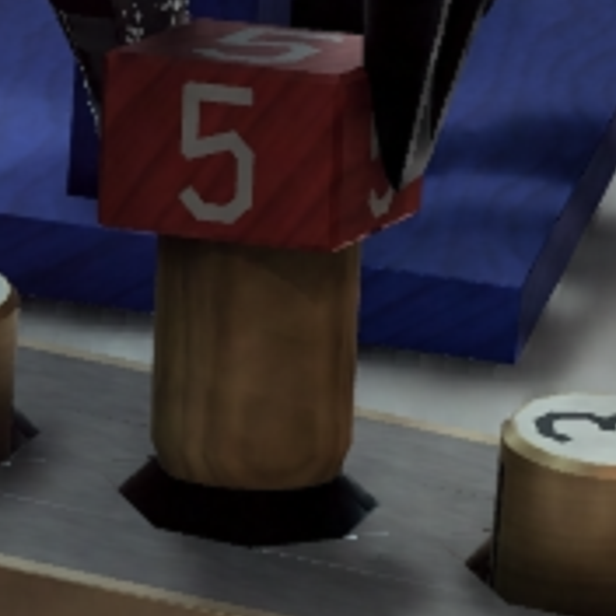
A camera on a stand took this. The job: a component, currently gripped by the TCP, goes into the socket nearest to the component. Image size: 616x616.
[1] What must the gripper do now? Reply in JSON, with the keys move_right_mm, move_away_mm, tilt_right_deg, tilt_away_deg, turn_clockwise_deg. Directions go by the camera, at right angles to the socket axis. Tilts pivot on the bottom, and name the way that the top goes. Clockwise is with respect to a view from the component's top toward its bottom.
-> {"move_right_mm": 0.1, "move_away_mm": 2.6, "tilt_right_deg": 2, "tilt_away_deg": -10, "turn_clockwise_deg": 0}
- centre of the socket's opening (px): (248, 497)
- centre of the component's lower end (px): (249, 470)
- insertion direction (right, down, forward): [-0.10, 0.92, 0.37]
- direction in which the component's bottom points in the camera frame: [-0.06, 0.97, 0.22]
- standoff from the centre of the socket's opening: 4.5 mm
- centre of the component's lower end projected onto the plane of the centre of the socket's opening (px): (247, 505)
